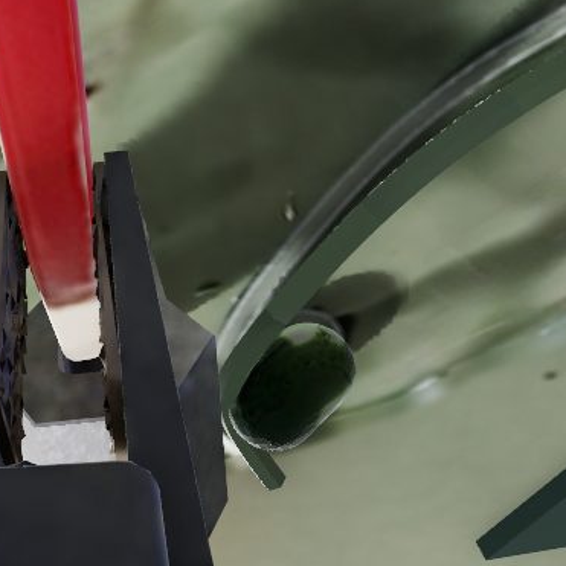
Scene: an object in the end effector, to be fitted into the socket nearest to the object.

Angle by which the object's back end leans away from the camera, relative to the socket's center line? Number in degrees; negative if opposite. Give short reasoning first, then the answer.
If it were straight, the object would be seen about 52° from end-on
It's seen about 51° from end-on
Its back end leans 52 - 51 = 1° towards the camera, so its leading end points away from the camera
So: -1
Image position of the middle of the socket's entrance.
(97, 347)
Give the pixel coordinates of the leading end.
(85, 344)
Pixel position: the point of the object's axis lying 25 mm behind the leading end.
(65, 239)
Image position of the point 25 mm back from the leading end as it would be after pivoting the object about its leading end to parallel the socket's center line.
(66, 238)
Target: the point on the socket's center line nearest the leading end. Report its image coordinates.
(96, 341)
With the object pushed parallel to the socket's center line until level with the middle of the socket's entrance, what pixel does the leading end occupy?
(86, 349)
